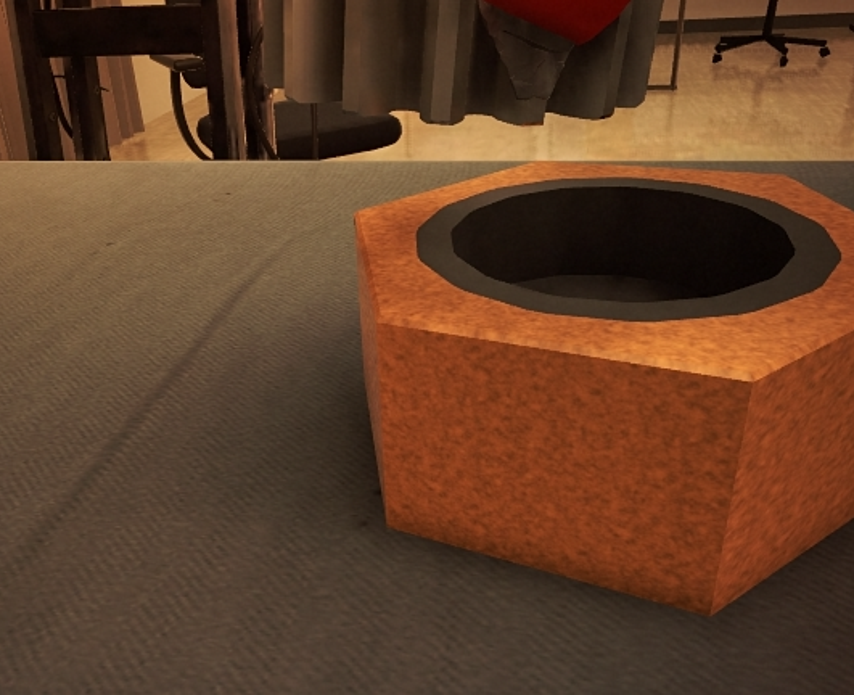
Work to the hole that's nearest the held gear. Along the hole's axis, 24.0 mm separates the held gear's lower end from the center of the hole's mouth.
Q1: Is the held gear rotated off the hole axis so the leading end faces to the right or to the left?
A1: left
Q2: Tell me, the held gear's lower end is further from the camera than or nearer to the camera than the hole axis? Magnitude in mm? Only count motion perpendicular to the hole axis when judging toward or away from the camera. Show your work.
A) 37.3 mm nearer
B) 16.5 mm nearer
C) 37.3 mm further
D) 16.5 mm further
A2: Leading end at [449, 85], hole at [612, 234]
Gap along the axis ≈ 24.0 mm
Pushed straight in, it lands at [451, 278]
Its miss has a component of 46.3 px nearer to the camera
Scale that way ≈ 2.8 px/mm
Offset = 46.3 / 2.8 = 16.5 mm
So: B
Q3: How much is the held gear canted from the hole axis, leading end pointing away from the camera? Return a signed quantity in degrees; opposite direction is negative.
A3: -1
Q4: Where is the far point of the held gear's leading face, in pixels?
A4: [465, 58]
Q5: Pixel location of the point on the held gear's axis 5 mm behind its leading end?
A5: [453, 39]
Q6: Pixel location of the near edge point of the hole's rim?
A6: [624, 302]
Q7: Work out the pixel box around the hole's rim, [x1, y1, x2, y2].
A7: [451, 186, 794, 302]
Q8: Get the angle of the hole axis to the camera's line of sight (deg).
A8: 70
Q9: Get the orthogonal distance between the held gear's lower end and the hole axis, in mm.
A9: 26.4
